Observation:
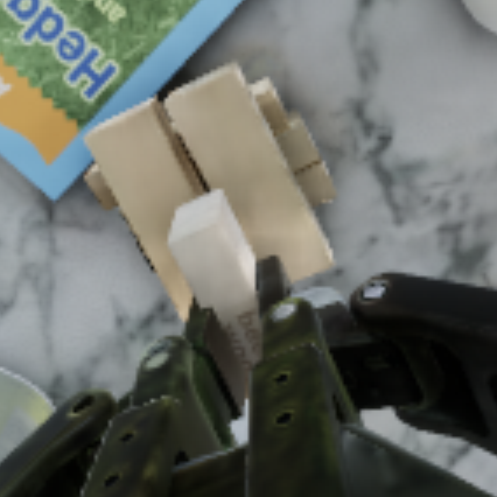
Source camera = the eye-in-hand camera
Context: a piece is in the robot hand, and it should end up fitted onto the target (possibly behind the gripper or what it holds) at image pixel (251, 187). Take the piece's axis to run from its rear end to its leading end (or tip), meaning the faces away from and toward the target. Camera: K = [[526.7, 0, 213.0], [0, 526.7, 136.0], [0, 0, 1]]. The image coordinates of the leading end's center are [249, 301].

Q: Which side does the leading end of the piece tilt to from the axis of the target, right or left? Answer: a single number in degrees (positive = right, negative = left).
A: -1
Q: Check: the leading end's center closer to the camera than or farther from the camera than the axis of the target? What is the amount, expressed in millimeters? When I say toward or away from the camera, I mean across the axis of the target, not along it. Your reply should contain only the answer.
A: Farther, 31.3 mm
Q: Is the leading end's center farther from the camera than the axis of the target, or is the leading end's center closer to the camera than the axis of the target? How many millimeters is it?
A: Farther, 31.3 mm
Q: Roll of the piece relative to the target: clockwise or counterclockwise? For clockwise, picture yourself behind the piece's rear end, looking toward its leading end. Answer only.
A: Clockwise
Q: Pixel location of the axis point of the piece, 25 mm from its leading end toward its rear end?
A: [250, 350]
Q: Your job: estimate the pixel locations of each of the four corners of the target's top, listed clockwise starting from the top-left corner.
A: [160, 102], [233, 65], [336, 266], [267, 295]
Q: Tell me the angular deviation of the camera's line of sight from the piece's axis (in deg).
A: 30°
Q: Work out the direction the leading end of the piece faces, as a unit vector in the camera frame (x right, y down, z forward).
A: [0.05, -0.21, 0.98]
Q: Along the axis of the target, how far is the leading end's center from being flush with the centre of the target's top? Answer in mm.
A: Hard to tell from this far: roughly 9 to 28 mm. A closer look would settle it.
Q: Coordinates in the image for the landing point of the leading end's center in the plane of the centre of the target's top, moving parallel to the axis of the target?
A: [249, 273]
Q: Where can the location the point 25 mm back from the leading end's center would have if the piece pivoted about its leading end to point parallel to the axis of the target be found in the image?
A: [248, 354]
